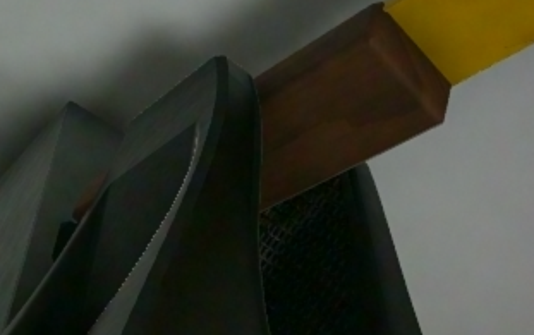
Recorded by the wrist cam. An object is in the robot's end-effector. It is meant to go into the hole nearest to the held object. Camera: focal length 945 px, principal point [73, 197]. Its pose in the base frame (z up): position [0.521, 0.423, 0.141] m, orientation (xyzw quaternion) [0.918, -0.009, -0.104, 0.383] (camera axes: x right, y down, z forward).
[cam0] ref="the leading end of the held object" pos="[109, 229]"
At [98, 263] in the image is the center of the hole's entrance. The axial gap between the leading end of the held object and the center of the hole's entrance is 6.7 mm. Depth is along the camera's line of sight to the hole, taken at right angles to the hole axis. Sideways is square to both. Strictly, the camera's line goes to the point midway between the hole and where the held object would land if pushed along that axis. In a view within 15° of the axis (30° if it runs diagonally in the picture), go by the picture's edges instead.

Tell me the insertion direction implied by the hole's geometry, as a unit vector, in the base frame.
[-0.61, -0.79, 0.00]
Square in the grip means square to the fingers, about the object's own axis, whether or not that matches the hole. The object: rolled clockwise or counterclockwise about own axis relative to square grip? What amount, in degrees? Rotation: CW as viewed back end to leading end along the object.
Clockwise, 12 deg
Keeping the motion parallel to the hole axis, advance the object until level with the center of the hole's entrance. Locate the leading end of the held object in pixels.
[88, 248]
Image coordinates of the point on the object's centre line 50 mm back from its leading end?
[341, 100]
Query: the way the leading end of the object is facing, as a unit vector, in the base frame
[-0.70, -0.71, -0.12]
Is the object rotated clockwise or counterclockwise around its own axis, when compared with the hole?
Clockwise
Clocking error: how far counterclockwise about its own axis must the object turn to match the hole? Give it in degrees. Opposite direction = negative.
10
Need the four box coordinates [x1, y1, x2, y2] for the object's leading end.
[68, 185, 147, 274]
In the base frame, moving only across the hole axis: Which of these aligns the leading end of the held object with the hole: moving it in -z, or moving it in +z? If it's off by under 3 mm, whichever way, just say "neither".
neither
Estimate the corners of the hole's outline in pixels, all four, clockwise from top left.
[62, 215], [143, 262], [134, 312], [49, 265]
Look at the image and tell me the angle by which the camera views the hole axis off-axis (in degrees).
46 deg
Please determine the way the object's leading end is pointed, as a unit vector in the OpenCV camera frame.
[-0.59, 0.37, 0.71]
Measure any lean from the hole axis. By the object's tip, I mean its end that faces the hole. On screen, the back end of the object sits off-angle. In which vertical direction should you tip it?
Up
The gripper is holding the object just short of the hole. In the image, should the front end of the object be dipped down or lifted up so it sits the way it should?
down
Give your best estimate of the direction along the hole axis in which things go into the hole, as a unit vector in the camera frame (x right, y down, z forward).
[-0.53, 0.52, 0.67]
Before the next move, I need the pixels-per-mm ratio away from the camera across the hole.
4.0
